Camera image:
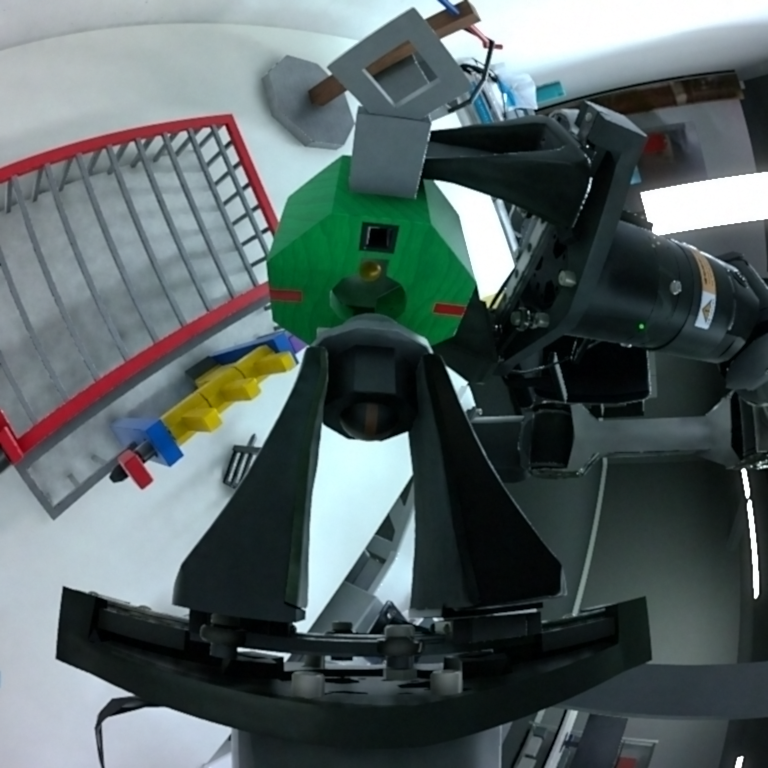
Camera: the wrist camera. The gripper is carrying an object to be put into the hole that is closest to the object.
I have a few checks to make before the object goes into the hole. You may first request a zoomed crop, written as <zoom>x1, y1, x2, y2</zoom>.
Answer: <zoom>240, 190, 560, 510</zoom>
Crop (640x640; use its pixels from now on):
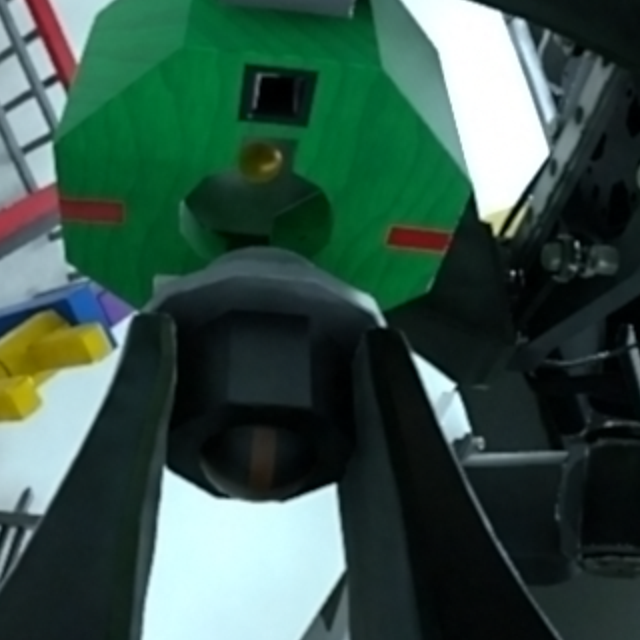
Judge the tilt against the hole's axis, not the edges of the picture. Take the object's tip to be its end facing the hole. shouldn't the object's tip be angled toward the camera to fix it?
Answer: yes
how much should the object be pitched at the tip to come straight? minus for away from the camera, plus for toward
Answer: +4°
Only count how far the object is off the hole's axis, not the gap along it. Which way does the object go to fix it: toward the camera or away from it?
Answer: Toward the camera, 8.0 mm.
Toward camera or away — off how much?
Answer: 8.0 mm away from the camera.
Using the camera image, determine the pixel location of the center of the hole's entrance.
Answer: (257, 221)
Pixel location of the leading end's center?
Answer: (261, 292)
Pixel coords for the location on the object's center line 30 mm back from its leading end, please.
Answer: (258, 446)
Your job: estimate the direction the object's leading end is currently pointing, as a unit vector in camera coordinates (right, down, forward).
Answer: [-0.01, -0.80, 0.60]
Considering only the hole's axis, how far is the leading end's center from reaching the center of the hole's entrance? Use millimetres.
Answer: 8.6 mm
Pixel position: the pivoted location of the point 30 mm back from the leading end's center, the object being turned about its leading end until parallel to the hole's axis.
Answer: (258, 454)
